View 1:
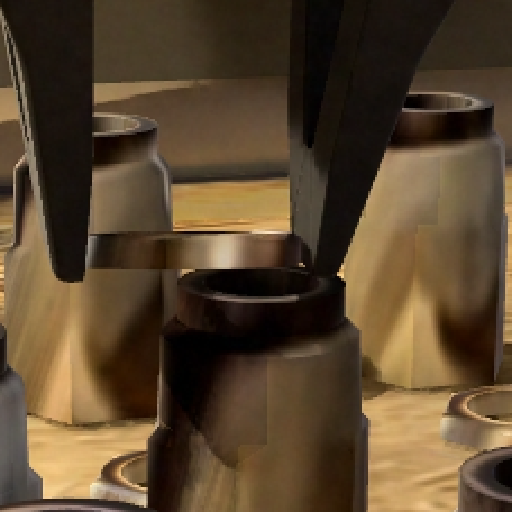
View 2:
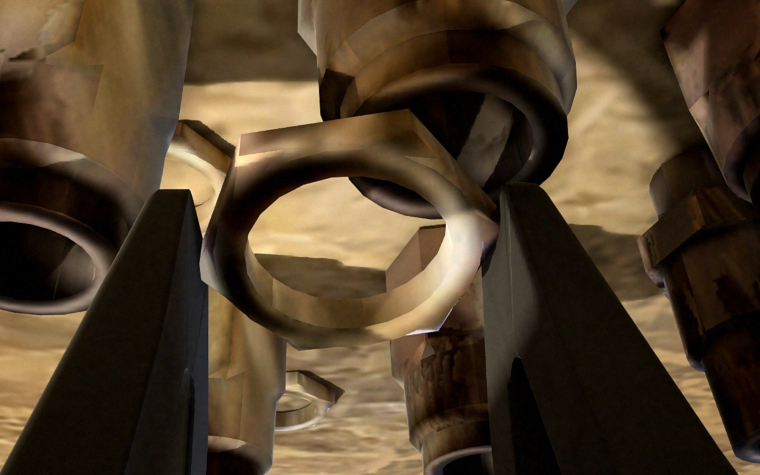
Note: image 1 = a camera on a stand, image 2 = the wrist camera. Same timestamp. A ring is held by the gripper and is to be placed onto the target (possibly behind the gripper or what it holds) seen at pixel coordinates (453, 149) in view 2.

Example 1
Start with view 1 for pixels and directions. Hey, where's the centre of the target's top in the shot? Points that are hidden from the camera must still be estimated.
[260, 282]

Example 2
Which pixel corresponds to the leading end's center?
[191, 265]

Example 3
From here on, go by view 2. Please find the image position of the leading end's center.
[347, 230]

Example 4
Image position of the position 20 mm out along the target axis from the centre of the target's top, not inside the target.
[479, 337]

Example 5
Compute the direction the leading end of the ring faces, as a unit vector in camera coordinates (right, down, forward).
[-0.07, -0.67, 0.74]

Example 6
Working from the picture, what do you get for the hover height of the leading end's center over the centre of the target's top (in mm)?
4

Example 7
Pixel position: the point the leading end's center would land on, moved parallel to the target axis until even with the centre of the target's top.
[346, 197]

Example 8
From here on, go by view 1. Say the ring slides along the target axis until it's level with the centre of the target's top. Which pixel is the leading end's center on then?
[191, 298]

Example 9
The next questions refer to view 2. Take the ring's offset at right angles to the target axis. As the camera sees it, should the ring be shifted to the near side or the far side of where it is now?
the near side

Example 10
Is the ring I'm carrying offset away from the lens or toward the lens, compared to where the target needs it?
It's offset away from the lens.

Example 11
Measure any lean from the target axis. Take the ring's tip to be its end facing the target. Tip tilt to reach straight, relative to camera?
11° toward the camera.

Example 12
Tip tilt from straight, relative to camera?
11° away from the camera.

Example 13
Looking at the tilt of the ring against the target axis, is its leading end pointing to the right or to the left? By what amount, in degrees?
2° left

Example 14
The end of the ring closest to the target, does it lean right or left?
It leans left.

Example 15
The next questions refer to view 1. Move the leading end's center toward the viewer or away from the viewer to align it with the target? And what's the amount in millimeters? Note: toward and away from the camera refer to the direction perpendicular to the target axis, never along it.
8 mm away

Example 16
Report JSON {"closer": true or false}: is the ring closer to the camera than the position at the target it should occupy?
{"closer": true}

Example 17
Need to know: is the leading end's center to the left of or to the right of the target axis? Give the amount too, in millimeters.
9 mm left

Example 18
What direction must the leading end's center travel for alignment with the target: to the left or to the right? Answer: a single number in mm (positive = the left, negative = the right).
-9
